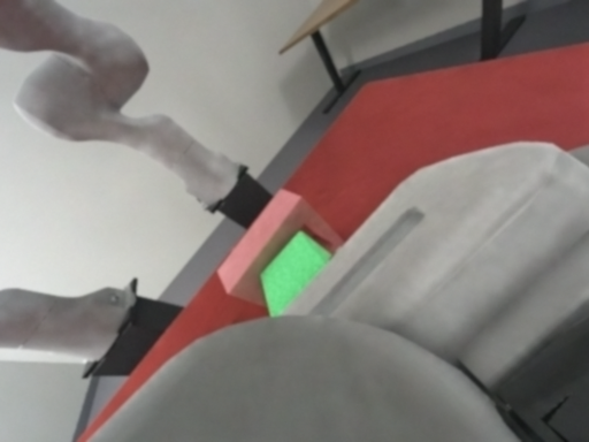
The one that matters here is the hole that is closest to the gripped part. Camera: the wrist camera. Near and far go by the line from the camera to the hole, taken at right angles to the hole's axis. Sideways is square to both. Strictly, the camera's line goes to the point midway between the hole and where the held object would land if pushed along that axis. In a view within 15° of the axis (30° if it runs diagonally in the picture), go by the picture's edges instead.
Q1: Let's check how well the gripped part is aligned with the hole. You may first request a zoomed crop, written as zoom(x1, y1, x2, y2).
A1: zoom(230, 200, 370, 340)
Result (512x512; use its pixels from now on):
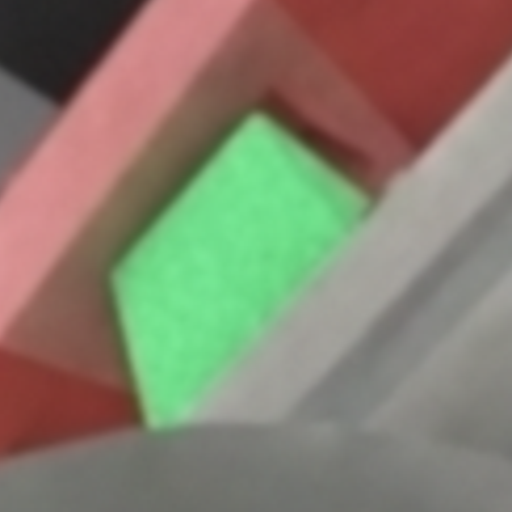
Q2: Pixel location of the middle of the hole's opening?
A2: (276, 198)
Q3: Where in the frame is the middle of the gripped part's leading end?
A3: (255, 242)
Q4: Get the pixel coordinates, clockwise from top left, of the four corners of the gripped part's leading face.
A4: (254, 109), (385, 213), (256, 353), (109, 273)
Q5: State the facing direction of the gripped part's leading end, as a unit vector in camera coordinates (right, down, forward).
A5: [-0.31, -0.38, 0.87]
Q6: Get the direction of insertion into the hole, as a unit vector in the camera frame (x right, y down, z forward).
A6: [-0.55, -0.32, 0.77]
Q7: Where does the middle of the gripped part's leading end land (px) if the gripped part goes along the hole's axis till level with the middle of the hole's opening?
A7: (234, 223)
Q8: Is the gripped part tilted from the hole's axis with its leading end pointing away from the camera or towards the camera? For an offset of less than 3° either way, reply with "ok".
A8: away
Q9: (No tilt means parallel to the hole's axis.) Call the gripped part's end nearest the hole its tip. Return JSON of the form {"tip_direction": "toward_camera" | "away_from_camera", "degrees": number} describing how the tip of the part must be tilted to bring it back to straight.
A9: {"tip_direction": "toward_camera", "degrees": 10}
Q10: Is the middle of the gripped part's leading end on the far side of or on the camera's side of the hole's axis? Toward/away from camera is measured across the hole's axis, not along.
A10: camera's side
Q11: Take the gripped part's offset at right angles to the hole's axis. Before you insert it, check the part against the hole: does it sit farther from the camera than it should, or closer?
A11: Closer
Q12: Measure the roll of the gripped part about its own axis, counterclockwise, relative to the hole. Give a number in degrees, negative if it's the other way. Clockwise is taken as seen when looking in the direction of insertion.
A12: 2
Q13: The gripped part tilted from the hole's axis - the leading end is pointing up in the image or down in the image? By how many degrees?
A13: up, 12°
